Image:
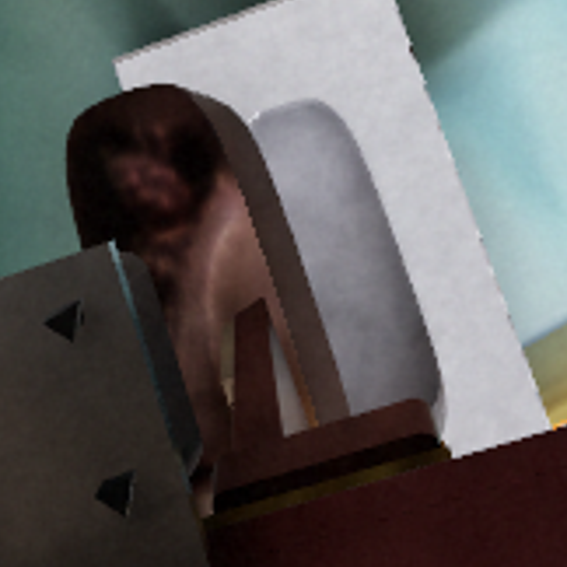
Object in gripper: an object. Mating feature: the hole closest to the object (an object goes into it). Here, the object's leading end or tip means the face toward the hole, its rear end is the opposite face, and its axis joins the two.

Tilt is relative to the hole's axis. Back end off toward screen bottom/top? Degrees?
Toward screen top, 6°
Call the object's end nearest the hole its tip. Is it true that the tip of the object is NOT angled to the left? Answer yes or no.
yes
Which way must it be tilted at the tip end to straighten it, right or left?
left
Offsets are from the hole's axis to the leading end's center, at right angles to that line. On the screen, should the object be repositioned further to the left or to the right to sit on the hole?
It should be repositioned further to the right.
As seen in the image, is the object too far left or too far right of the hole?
Too far left
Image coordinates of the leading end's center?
(240, 306)
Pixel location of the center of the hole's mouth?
(340, 280)
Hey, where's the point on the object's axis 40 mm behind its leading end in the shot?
(191, 335)
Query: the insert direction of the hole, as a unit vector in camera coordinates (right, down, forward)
[0.12, 0.01, 0.99]
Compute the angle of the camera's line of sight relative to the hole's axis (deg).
11°
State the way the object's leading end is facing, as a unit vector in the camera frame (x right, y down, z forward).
[0.20, 0.11, 0.97]
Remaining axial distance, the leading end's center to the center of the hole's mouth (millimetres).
Hard to tell from nearly end-on: about 24 to 50 mm. A look from the side would help.
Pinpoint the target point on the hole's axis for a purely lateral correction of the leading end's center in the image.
(335, 319)
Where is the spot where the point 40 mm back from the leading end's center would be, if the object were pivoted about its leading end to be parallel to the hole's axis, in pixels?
(210, 364)
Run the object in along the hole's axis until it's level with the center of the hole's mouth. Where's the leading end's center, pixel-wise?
(258, 269)
